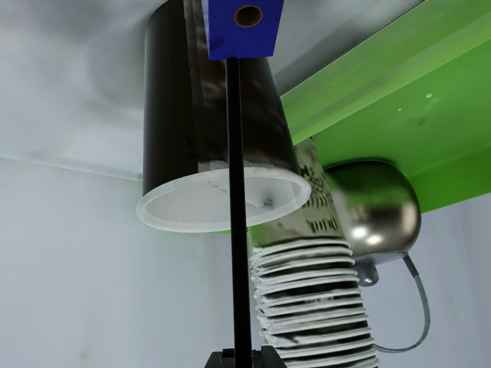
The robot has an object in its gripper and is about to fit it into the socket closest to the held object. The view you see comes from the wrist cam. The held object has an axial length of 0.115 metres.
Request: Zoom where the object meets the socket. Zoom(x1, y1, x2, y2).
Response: zoom(130, 0, 320, 190)
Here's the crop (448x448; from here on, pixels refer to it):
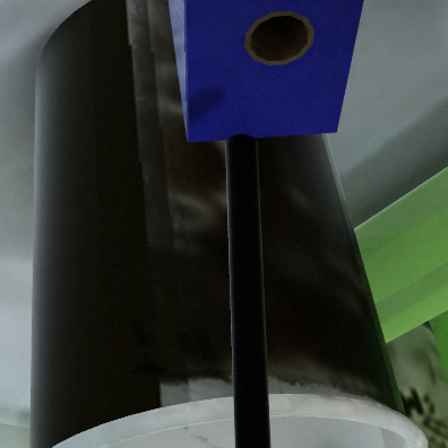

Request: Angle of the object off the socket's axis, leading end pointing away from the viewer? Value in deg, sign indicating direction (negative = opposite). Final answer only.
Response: -2

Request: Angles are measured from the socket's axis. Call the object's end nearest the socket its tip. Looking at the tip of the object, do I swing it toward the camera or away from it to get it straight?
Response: Away

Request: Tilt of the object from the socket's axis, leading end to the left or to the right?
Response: right

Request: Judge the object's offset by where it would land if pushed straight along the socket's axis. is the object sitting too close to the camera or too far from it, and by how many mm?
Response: too far from the camera, 5.9 mm

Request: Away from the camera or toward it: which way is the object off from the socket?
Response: away

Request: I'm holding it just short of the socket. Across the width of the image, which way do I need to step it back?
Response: To the right.

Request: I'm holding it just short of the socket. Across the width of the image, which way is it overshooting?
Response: To the left.
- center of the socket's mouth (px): [279, 39]
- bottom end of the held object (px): [241, 144]
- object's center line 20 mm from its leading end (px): [246, 279]
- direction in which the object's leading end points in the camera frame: [-0.04, -0.95, 0.32]
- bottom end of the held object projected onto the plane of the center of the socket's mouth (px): [231, 81]
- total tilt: 6 degrees
